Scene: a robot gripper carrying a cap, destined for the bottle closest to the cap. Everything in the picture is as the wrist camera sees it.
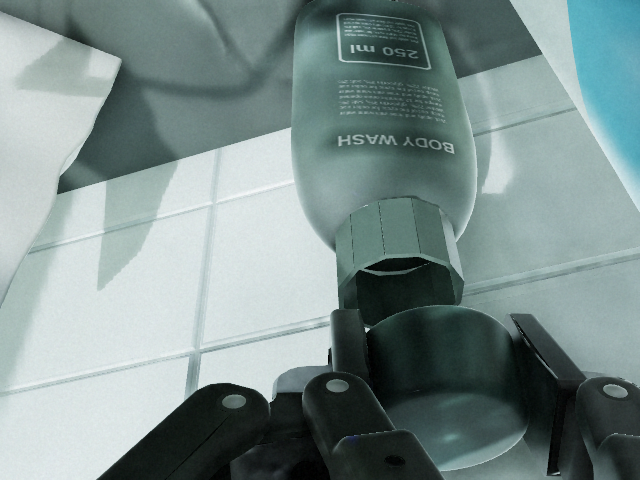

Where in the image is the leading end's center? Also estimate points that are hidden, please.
[432, 349]
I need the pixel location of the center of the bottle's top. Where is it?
[400, 295]
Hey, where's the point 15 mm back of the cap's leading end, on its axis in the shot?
[441, 401]
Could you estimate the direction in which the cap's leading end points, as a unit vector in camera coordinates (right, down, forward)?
[0.00, -0.68, 0.74]
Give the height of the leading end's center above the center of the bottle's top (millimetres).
15.6
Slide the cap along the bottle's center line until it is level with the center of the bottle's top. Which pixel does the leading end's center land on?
[424, 299]
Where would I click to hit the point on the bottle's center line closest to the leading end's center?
[407, 345]
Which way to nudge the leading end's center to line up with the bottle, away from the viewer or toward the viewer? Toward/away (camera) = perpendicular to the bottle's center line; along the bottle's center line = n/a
toward
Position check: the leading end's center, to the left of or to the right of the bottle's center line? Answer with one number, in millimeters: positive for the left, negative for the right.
-5.9
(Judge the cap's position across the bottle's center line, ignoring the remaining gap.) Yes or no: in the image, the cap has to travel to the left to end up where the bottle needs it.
Yes
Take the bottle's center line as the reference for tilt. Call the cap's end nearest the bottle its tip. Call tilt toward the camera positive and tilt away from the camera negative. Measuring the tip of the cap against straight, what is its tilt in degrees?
-4°
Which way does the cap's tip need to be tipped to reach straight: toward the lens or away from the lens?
Toward the lens, by 4°.
